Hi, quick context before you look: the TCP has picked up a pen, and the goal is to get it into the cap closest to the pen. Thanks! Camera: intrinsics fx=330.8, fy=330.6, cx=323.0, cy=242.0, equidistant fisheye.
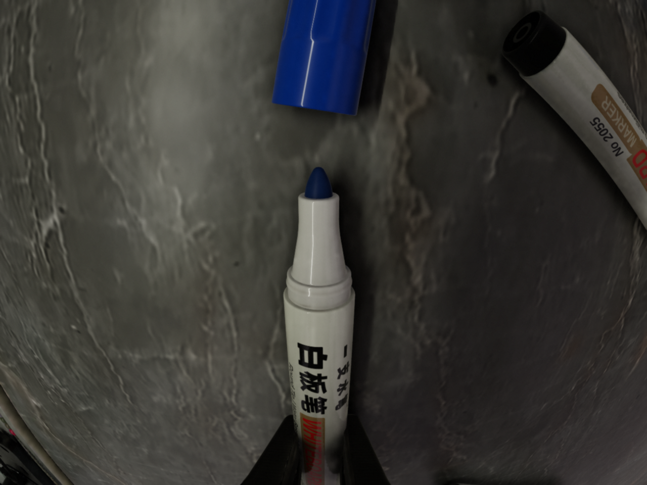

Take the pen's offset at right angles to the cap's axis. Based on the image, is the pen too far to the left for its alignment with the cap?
No

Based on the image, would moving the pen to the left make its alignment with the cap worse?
No

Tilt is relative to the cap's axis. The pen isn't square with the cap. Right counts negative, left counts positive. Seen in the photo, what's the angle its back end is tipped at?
-9°

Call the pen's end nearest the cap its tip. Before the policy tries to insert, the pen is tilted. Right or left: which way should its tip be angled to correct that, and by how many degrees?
Right, 9 degrees
